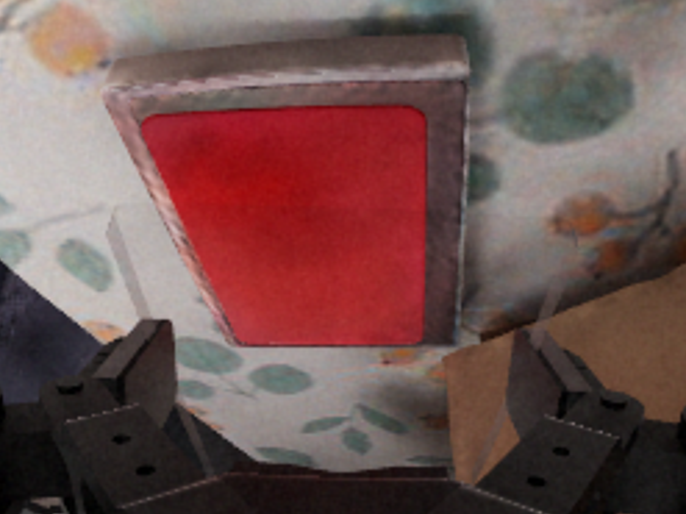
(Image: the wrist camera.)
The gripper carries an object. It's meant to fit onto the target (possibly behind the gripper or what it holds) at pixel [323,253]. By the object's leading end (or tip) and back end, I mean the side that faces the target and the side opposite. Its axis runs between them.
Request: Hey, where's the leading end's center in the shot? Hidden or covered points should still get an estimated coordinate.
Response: (345, 390)
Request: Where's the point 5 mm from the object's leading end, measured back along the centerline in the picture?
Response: (345, 408)
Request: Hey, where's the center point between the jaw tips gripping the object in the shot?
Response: (342, 355)
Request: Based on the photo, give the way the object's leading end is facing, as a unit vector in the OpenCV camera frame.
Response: [0.04, -0.80, 0.60]
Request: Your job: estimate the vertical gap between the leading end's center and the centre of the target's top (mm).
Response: 41
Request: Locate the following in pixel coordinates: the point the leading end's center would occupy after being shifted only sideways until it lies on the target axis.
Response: (314, 389)
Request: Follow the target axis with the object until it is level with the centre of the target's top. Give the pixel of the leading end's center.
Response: (351, 253)
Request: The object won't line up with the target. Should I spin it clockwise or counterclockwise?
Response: Spin it 6° counterclockwise.
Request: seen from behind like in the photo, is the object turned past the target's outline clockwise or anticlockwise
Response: clockwise
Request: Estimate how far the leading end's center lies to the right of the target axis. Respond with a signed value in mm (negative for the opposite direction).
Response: 8
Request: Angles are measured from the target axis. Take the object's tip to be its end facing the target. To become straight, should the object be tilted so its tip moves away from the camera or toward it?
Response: It should be tilted so its tip moves toward the camera.
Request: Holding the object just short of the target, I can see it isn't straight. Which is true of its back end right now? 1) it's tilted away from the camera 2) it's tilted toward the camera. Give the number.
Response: 2
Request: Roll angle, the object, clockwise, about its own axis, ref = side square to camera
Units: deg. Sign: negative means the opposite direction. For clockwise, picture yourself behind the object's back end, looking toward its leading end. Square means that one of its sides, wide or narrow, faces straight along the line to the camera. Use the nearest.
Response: 1
